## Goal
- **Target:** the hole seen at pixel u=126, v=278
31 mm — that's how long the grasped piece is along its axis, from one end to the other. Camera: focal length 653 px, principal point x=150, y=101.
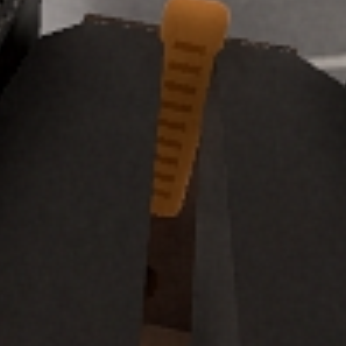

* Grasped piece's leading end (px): x=152, y=209
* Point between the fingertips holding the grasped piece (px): x=184, y=73
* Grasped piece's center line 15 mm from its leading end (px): x=173, y=116
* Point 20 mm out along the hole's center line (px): x=142, y=146
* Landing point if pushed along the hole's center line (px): x=150, y=224
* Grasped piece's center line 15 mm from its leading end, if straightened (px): x=166, y=115
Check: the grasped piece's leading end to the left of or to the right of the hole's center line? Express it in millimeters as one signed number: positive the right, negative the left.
+2
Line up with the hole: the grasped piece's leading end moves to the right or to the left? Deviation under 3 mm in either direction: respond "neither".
neither
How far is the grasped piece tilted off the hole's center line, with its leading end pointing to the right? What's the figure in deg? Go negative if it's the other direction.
-4
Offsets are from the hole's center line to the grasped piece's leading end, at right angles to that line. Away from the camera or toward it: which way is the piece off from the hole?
away
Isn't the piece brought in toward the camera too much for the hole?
No
